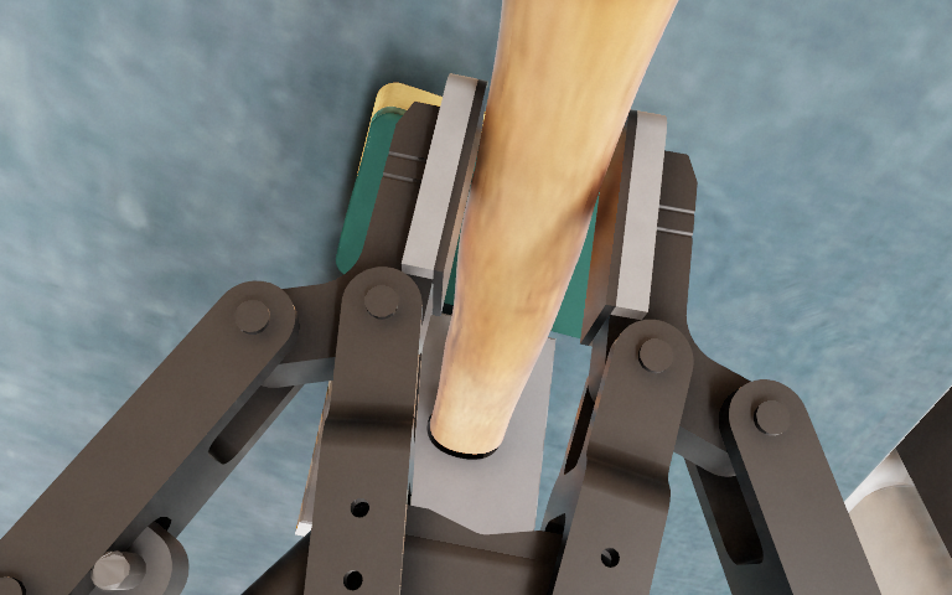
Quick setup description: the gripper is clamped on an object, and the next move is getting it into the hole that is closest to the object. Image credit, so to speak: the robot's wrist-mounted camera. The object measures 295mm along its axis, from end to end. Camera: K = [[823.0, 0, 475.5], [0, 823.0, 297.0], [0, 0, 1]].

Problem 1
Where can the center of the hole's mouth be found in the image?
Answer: (464, 431)

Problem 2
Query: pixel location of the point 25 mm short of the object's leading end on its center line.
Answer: (471, 409)

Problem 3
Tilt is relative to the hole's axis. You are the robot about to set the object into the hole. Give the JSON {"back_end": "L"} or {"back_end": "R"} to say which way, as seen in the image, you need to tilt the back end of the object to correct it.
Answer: {"back_end": "R"}

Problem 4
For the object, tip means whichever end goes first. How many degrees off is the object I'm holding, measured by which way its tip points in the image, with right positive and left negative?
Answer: 9°

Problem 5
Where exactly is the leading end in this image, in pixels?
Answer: (467, 428)

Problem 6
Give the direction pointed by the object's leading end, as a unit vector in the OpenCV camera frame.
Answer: [-0.08, 0.41, 0.91]

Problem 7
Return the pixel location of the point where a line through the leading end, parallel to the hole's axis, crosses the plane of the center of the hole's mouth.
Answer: (464, 431)

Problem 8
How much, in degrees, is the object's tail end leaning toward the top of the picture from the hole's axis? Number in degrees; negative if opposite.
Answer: 3

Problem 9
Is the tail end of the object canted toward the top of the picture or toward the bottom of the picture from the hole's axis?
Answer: up
